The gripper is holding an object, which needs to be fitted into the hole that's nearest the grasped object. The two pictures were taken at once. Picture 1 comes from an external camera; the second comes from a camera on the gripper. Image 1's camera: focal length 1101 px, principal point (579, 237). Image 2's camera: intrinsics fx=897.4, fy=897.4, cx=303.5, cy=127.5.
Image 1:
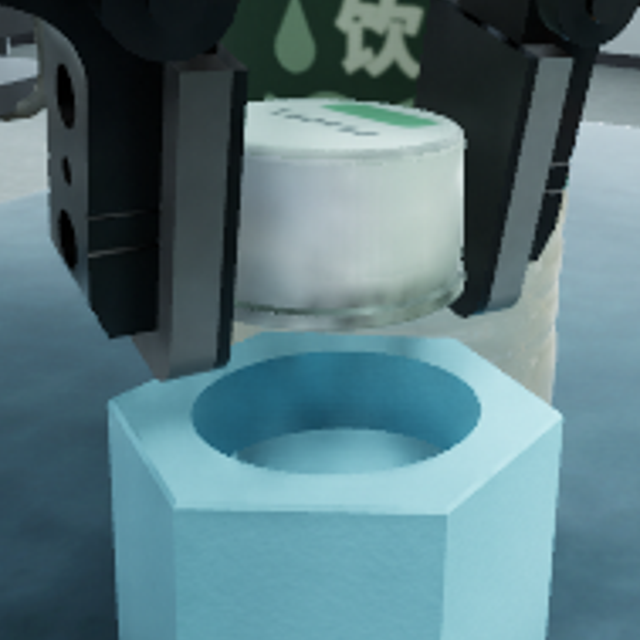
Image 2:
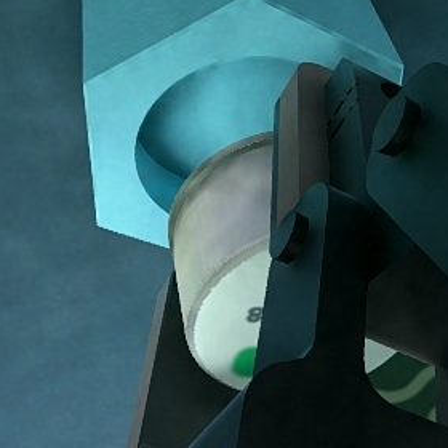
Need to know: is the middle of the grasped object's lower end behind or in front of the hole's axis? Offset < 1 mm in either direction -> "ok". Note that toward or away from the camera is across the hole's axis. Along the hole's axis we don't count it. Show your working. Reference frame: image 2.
Image 2: leading end at (282, 218), hole at (247, 150)
Image 1: leading end at (327, 281), hole at (340, 405)
Let g be the gap along the axis, d the offset away from image 2's camera, and s the offset to the right in image 2
s ≈ 2.7 mm
In image 2 it looks 11.1 mm out along the axis: 0.63 g + 0.77 d - 0.01 s = 11.1
In image 1 it looks 15.2 mm out along the axis: 0.9 g + 0.39 d + 0.17 s = 15.2
Solving: g = 15.7 mm, d = 1.6 mm
=> Behind
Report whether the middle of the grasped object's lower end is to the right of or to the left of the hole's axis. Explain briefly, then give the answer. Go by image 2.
Leading end at (282, 218), hole at (247, 150)
Gap along the axis ≈ 15.6 mm
Pushed straight in, it lands at (265, 153)
Its miss has a component of 16.5 px to the right
Scale that way ≈ 6.22 px/mm
Offset = 16.5 / 6.22 = 2.7 mm
=> Right
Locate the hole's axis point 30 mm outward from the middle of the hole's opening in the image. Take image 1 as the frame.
(344, 174)
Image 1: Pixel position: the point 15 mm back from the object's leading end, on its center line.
(327, 164)
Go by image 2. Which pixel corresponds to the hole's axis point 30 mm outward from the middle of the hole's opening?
(280, 287)
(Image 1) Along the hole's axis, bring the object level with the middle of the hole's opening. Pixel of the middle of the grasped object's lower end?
(325, 397)
